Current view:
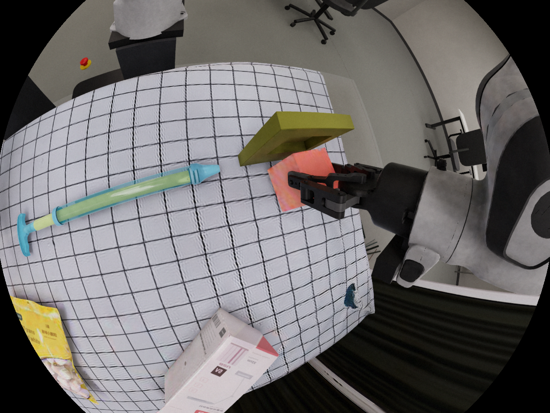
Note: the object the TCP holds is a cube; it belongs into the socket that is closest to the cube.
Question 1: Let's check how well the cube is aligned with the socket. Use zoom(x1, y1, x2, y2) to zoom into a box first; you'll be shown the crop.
zoom(240, 100, 370, 230)
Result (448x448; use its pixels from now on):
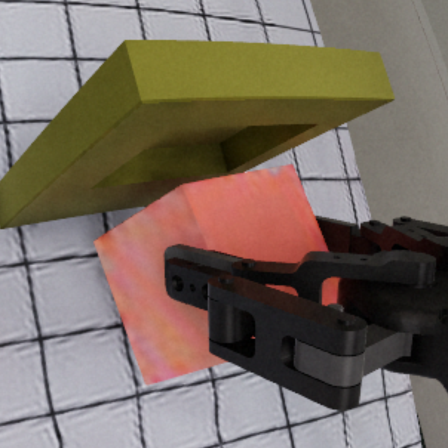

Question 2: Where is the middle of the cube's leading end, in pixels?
[194, 200]

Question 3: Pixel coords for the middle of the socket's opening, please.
[203, 155]

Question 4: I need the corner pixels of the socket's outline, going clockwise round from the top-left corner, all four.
[89, 189], [169, 130], [323, 123], [226, 172]

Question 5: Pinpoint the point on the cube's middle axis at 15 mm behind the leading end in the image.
[206, 231]

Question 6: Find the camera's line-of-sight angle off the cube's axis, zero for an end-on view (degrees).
80

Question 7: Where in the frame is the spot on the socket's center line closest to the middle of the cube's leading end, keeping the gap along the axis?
[211, 185]

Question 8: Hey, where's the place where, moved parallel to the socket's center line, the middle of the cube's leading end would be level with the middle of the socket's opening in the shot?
[186, 173]

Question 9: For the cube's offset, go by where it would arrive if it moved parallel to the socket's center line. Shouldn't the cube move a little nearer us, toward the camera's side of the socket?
Yes

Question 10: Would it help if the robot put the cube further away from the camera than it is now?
No

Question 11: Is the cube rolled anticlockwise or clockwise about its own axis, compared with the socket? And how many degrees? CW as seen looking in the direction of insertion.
8° clockwise

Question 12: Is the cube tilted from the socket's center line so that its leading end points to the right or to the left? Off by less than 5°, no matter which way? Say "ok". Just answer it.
Left

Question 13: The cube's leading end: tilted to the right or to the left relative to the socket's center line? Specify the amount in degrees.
7° left

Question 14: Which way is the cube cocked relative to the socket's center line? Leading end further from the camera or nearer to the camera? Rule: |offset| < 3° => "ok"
ok

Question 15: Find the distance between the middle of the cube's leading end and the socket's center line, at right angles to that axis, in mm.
29.2
